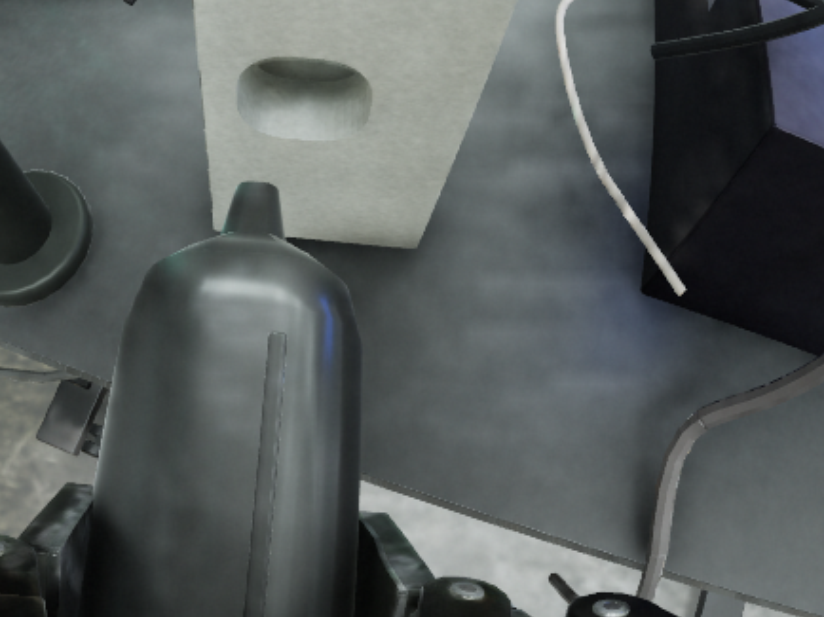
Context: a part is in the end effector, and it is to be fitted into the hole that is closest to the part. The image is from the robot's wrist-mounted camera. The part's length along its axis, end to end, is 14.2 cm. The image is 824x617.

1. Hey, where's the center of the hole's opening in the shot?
(303, 101)

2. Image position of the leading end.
(257, 193)

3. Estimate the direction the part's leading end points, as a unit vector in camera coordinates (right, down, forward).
[0.09, -0.91, 0.39]

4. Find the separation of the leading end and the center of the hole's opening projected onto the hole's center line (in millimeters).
29.0

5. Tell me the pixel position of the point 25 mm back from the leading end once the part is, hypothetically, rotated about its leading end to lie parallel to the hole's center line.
(245, 298)

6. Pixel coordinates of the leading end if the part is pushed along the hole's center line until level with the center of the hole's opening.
(268, 91)

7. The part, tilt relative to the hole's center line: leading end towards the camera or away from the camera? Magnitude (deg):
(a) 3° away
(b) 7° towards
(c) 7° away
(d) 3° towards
a

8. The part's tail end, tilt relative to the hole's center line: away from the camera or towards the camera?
Towards

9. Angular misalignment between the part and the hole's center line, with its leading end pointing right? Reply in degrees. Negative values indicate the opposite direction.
-1

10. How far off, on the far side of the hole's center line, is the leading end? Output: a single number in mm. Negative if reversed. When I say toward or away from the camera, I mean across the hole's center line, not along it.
-2.4

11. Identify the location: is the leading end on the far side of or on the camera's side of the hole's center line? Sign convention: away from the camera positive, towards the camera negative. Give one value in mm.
-2.4
